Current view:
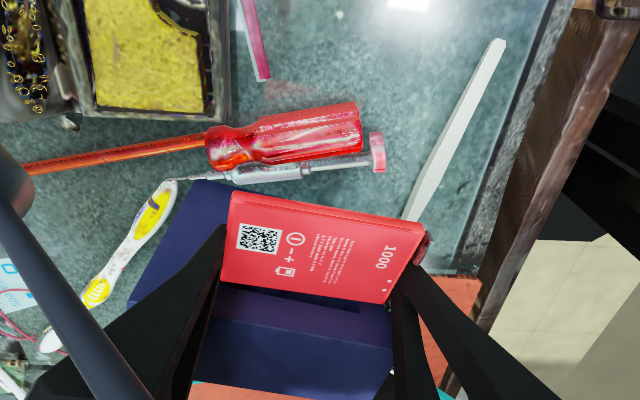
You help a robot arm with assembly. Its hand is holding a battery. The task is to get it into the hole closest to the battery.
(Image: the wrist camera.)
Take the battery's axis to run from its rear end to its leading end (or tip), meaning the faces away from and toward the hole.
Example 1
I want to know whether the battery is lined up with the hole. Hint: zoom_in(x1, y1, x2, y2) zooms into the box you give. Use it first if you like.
zoom_in(80, 30, 450, 400)
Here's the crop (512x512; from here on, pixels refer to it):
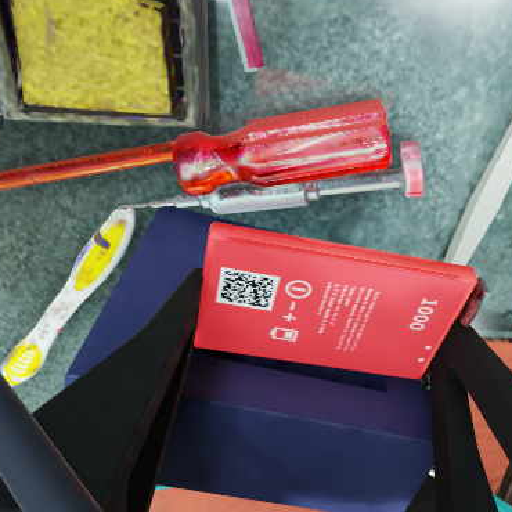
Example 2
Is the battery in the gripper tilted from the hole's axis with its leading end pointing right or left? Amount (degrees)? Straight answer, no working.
1° right
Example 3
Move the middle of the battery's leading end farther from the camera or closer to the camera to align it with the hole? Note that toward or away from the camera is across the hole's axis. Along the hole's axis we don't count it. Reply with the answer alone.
closer
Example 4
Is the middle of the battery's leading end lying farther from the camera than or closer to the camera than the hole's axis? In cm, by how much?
0.26 cm farther
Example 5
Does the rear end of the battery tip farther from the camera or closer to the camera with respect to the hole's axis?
closer
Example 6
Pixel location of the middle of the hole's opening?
(270, 355)
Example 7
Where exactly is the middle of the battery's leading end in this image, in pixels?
(314, 361)
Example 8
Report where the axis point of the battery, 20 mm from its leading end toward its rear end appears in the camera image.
(331, 315)
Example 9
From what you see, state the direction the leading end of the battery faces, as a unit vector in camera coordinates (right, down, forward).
[-0.24, 0.76, 0.60]
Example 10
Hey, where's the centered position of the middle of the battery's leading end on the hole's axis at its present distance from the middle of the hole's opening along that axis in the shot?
(271, 352)
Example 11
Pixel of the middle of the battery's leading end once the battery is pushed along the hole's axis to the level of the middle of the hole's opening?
(313, 363)
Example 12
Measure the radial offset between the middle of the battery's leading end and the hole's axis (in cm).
1.30
